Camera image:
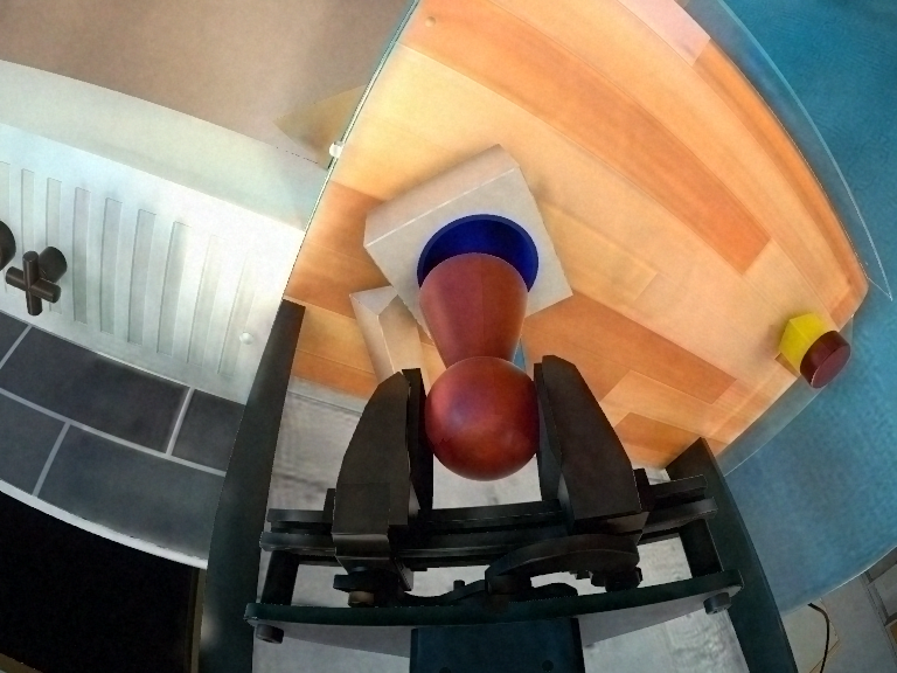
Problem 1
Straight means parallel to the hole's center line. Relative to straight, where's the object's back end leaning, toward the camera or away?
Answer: It's leaning toward the camera.
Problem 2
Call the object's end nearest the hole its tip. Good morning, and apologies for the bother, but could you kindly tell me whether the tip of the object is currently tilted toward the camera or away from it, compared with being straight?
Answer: Away
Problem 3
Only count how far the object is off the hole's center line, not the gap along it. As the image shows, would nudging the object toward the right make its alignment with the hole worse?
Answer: No
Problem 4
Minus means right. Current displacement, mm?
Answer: 5.2 mm
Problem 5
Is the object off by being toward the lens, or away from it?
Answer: Away from the lens, 4.8 mm.
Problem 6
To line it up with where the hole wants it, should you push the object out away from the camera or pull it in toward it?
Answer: Pull in
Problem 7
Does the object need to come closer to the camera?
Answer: Yes.
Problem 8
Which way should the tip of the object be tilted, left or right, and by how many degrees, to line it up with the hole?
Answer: Left, 6 degrees
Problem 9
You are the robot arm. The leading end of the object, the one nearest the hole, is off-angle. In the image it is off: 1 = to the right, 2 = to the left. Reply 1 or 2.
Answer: 1
